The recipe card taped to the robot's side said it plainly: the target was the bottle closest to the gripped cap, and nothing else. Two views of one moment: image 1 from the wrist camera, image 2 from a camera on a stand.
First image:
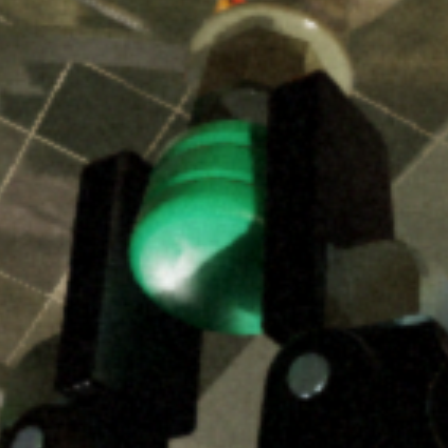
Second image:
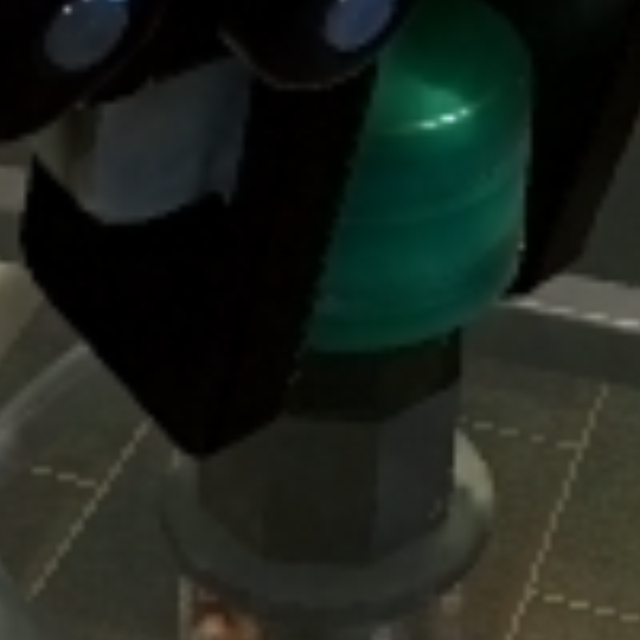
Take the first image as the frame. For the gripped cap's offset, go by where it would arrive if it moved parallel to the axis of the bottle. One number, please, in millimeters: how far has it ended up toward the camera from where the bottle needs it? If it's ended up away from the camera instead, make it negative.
-1.7 mm
